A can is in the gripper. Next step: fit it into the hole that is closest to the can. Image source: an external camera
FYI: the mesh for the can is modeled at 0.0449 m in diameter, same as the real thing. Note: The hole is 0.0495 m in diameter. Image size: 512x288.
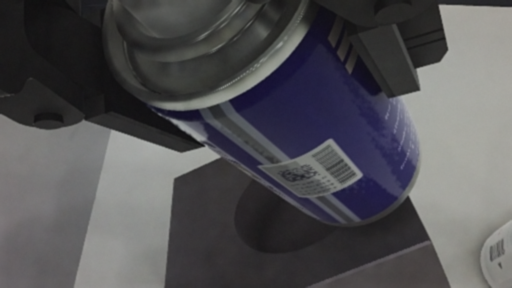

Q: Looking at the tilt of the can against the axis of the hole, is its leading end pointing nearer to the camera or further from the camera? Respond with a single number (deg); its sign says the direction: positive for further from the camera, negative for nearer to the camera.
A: 26

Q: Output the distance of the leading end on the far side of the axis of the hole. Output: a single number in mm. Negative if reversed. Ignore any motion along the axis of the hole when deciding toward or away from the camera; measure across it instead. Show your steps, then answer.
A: Leading end at [350, 158], hole at [296, 196]
Gap along the axis ≈ 13.0 mm
Pushed straight in, it lands at [363, 185]
Its miss has a component of 22.6 px nearer to the camera
Scale that way ≈ 1.93 px/mm
Offset = 22.6 / 1.93 = 11.7 mm
Final answer: -11.7

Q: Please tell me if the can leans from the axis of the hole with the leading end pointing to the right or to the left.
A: Right
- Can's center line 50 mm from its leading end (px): [289, 88]
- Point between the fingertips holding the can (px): [280, 78]
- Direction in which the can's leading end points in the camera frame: [0.44, 0.36, 0.82]
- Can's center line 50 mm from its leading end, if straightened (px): [285, 26]
